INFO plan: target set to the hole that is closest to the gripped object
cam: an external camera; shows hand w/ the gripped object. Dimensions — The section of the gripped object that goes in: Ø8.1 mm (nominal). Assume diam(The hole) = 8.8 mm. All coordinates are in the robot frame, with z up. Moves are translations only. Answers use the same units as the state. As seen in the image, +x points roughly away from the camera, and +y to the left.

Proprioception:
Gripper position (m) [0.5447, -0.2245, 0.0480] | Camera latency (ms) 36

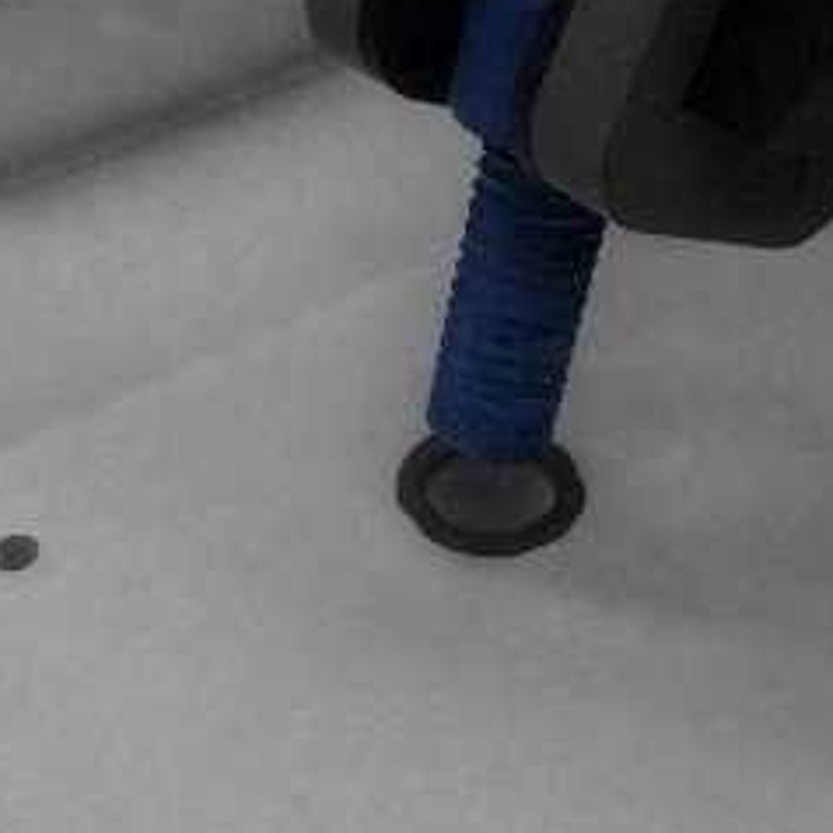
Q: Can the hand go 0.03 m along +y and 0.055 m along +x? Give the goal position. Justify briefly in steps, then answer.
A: Now at [0.5447, -0.2245, 0.0480]
Move by [0.0550, 0.0300, 0.0000]
x: 0.5447 + 0.0550 = 0.5997
y: -0.2245 + 0.0300 = -0.1945
z: 0.0480 + 0.0000 = 0.0480
So: [0.5997, -0.1945, 0.0480]
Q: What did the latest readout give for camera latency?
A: 36 ms
